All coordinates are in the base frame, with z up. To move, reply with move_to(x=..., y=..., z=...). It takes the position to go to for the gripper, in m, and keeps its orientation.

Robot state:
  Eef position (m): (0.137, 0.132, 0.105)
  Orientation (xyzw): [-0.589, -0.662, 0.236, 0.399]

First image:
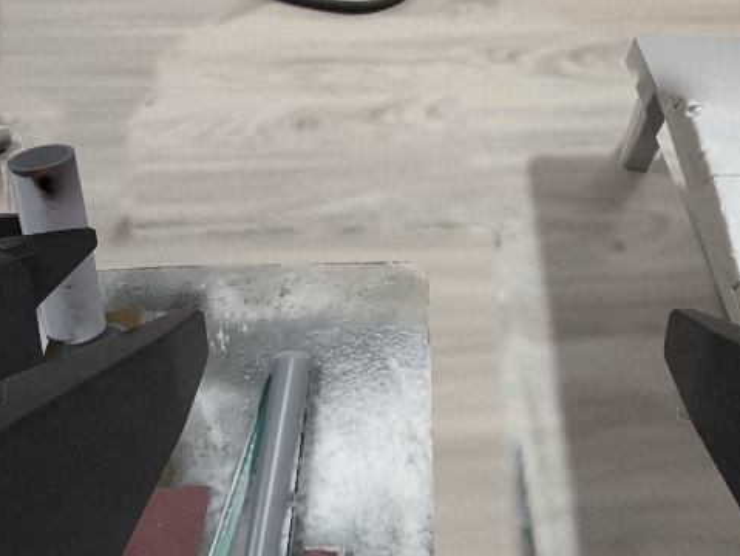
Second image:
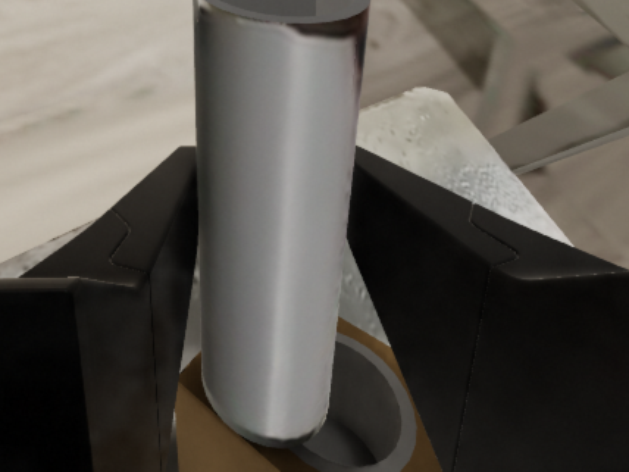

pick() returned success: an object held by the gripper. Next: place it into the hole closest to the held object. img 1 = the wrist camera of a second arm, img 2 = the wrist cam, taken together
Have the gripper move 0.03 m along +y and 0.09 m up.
move_to(x=0.137, y=0.162, z=0.195)
